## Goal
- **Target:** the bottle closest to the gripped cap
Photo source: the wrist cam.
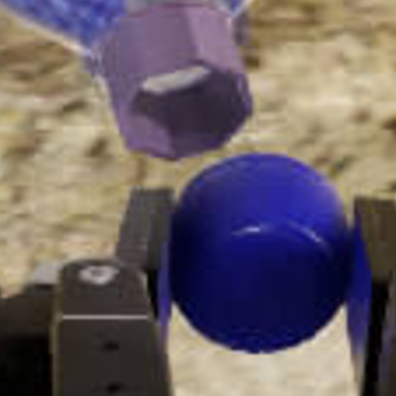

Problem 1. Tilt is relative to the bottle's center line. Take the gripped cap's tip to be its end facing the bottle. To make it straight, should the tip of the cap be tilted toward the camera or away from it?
The tip should be tilted 24° toward the camera.

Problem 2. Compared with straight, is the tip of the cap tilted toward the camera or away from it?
The tip is tilted 24° away from the camera.

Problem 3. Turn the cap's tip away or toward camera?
toward

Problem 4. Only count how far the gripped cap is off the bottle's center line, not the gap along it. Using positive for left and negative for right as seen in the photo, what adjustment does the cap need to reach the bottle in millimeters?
+7 mm

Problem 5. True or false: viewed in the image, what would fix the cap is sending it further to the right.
False

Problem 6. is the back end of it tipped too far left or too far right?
left

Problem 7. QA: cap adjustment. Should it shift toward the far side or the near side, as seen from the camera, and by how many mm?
Near side, 11 mm

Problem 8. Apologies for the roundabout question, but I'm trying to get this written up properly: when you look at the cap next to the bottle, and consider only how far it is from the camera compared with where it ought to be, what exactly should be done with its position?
Move it closer to the camera

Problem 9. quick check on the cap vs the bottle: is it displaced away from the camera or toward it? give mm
away from the camera, 11 mm
